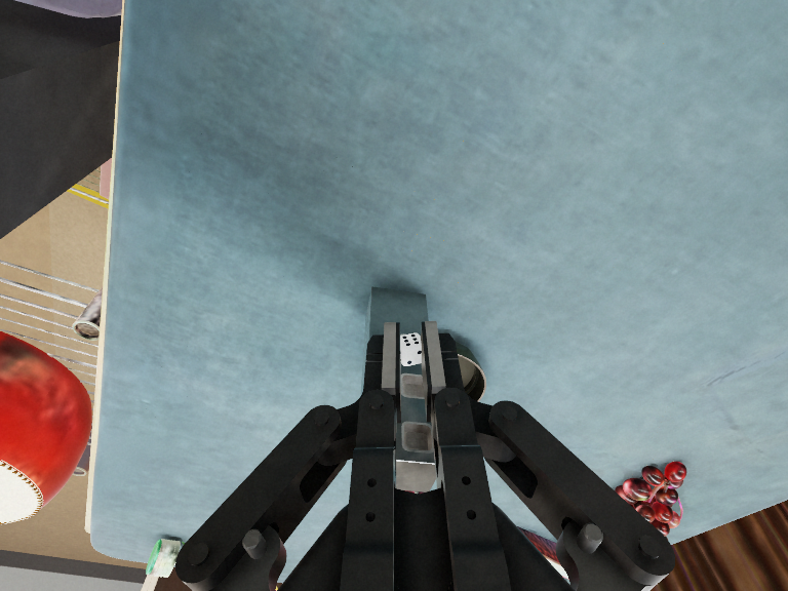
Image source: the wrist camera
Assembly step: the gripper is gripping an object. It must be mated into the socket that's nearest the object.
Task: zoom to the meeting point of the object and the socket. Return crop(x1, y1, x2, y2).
crop(350, 330, 460, 440)
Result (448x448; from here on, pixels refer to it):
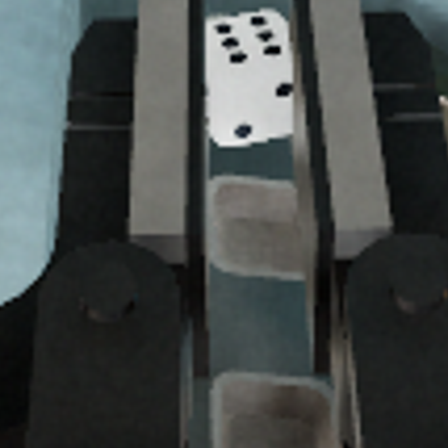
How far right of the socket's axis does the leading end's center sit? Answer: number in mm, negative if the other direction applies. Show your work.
Leading end at [249, 115], socket at [265, 226]
Gap along the axis ≈ 22.1 mm
Pushed straight in, it lands at [209, 235]
Its miss has a component of 50.1 px left
Scale that way ≈ 8.31 px/mm
Offset = 50.1 / 8.31 = 6.0 mm
Final answer: -6.0
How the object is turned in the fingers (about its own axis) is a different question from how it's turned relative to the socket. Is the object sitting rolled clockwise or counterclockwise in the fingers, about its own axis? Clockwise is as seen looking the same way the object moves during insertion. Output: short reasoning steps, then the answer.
Across its leading end, its midline runs from [203, 125] to [294, 106]
Square in the fingers, that would run from [201, 117] to [296, 114]
So it's rolled about 15° counterclockwise
Final answer: Counterclockwise
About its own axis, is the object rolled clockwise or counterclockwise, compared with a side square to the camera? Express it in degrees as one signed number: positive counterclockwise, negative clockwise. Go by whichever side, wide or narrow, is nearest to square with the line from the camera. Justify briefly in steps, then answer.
Across its leading end, its midline runs from [203, 125] to [294, 106]
Square to the camera, that would run from [201, 116] to [296, 115]
So it's rolled about 17° counterclockwise
Final answer: 17
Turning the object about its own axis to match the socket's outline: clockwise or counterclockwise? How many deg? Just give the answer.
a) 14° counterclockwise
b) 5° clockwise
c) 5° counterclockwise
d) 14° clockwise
d
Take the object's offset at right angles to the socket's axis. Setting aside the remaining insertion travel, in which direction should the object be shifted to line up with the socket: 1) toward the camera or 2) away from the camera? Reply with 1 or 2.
2
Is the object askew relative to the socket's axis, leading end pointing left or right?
Right
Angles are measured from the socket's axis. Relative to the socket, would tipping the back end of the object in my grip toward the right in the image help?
Yes
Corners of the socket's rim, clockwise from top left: [214, 180], [312, 191], [319, 275], [216, 264]
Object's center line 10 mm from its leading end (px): [248, 46]
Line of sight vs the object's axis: 48°
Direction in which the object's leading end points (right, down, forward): [0.03, 0.83, 0.55]
